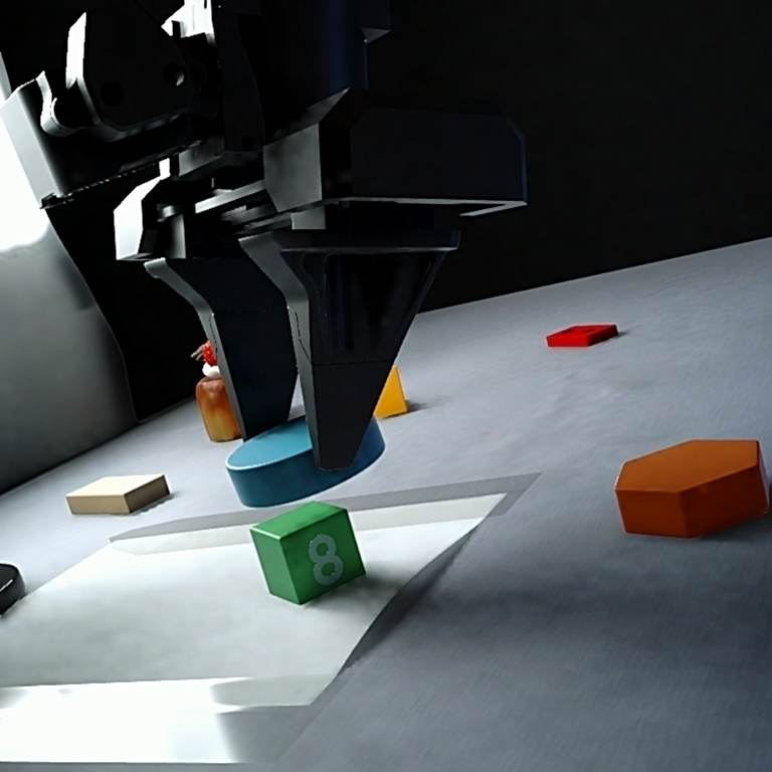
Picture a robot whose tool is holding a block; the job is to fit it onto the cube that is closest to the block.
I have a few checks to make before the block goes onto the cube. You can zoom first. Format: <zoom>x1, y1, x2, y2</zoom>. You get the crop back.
<zoom>220, 340, 500, 620</zoom>
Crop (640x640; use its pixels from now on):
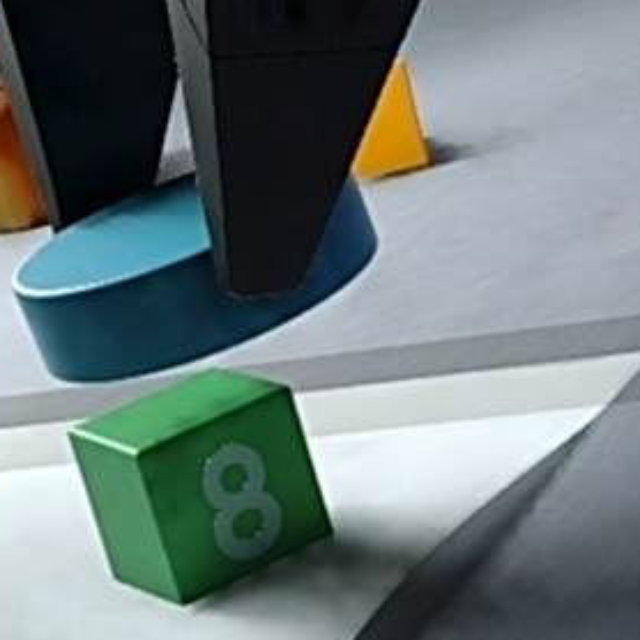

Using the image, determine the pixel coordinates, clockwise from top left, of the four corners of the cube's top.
(61, 429), (214, 363), (294, 383), (134, 454)

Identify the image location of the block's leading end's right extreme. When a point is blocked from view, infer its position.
(378, 238)

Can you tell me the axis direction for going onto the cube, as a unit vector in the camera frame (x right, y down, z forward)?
[0.27, 0.95, 0.18]

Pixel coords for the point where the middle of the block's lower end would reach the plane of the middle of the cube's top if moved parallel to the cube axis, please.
(246, 410)

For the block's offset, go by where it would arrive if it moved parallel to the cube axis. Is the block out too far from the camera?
No

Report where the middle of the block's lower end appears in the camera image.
(213, 304)

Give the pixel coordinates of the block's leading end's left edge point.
(46, 370)

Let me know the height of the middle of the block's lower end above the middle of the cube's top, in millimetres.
17 mm

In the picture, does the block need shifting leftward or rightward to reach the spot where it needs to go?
It needs shifting leftward.

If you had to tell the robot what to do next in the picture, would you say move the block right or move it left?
I'd say move it left.

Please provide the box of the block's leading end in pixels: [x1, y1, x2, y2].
[47, 228, 380, 386]

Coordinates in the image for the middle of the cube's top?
(176, 406)

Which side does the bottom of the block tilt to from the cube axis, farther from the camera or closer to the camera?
farther

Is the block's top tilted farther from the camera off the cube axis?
no

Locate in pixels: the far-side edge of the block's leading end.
(198, 264)

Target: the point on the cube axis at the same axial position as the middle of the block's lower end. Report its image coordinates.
(144, 304)

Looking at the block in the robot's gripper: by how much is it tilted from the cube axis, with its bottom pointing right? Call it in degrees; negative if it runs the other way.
+4

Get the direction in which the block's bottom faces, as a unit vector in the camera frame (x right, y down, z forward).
[0.34, 0.92, 0.21]

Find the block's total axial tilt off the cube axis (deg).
5°
